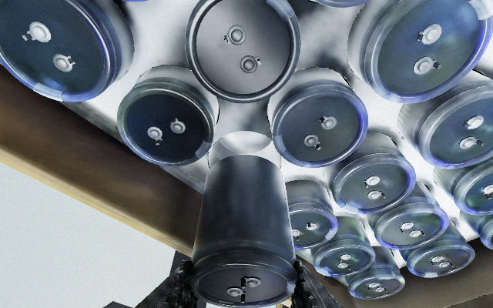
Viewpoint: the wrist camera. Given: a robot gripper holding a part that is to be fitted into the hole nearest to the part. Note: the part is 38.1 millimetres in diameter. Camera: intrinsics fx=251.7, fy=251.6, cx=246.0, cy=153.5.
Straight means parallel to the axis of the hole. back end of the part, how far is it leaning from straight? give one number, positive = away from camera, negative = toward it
+4°

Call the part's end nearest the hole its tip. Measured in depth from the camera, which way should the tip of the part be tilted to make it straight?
Away from the camera

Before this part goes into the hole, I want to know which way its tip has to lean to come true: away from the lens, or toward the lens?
Away from the lens
